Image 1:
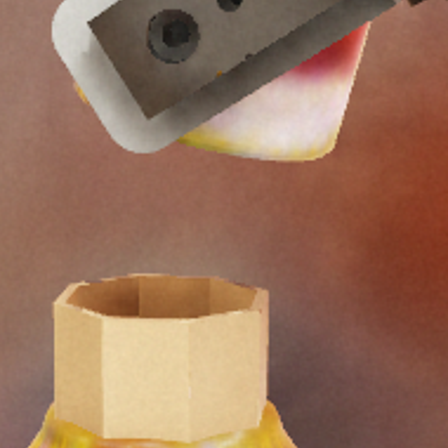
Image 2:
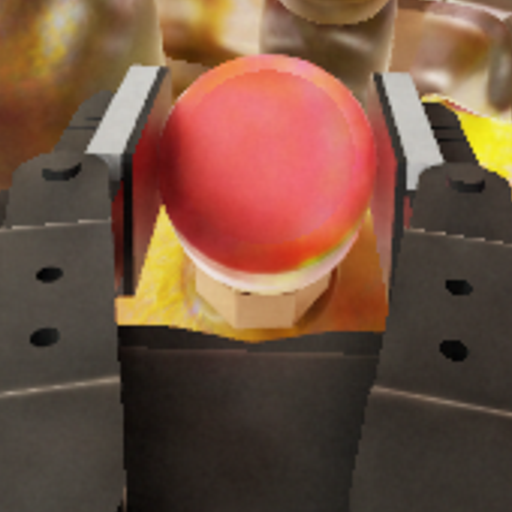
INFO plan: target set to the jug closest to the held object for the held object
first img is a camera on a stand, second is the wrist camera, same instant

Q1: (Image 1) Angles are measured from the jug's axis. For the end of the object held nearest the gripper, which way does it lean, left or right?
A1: right
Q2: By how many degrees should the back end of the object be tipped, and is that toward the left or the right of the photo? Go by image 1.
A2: 15°, toward the left.
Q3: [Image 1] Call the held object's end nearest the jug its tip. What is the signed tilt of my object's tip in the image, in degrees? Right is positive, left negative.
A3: -15°
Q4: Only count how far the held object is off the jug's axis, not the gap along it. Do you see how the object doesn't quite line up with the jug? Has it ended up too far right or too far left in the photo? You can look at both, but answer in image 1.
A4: It's ended up too far right.
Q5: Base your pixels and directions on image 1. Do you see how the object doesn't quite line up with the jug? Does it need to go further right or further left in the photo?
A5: It needs to go further left.
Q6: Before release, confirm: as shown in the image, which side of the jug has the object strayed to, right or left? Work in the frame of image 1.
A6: Right
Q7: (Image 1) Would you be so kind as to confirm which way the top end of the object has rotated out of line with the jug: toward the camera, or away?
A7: Toward
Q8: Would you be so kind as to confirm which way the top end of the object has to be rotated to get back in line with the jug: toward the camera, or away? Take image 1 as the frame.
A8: Away
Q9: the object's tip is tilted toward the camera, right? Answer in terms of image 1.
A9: no
